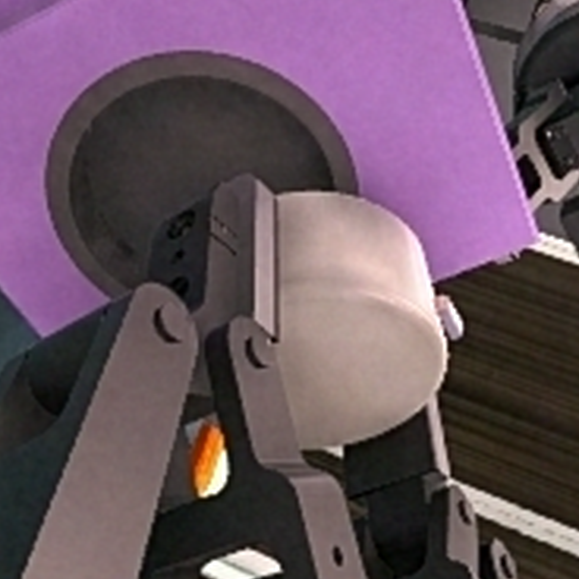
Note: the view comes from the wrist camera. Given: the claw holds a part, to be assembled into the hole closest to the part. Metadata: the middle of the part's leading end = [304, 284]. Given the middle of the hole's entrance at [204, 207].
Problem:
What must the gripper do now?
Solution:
Swing the part's rear end 5° left and 13° to the near side, pivoting on its leading end. Shift the part 0.0239 m left and 0.0124 m to the near side. Then slide it straight in.
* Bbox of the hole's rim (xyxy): [69, 76, 336, 314]
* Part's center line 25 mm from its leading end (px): [313, 374]
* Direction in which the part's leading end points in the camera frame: [-0.08, -0.73, 0.68]
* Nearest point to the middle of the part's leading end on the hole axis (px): [200, 224]
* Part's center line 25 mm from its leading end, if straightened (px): [305, 354]
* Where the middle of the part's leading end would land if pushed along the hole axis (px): [304, 265]
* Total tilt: 14°
